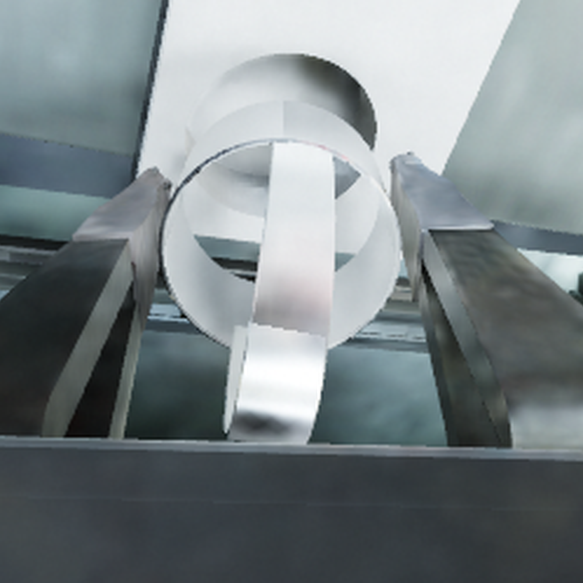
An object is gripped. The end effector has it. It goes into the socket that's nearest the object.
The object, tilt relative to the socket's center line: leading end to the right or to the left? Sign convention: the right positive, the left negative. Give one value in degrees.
5
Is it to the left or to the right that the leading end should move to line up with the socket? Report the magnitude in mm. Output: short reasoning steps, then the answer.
Leading end at (280,199), socket at (282,141)
Gap along the axis ≈ 27.2 mm
Pushed straight in, it lands at (268,140)
Its miss has a component of 13.1 px to the left
Scale that way ≈ 3.63 px/mm
Offset = 13.1 / 3.63 = 3.6 mm
Answer: 3.6 mm right
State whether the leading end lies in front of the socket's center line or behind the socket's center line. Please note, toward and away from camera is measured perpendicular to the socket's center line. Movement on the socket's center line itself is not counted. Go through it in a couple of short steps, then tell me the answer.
Leading end at (280,199), socket at (282,141)
Gap along the axis ≈ 27.2 mm
Pushed straight in, it lands at (268,140)
Its miss has a component of 4.0 px toward the viewer
Scale that way ≈ 3.05 px/mm
Offset = 4.0 / 3.05 = 1.3 mm
Answer: in front
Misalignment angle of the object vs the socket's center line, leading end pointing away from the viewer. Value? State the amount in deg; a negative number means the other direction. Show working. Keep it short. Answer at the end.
Leading end at (280,199)
50 mm back along its center line: (277,299)
If it were straight, that would be at (314,353)
The difference has a component of 51.7 px toward the viewer
At about 3.7 px/mm, that's 51.7 / 3.7 = 14.0 mm
Its back end leans asin(14.0 / 50) = 16° that way, so its leading end points away from the viewer
Answer: 16
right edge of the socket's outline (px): (376,119)
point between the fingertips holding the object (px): (280,179)
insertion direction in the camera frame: [-0.12, -0.58, 0.81]
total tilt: 17 degrees
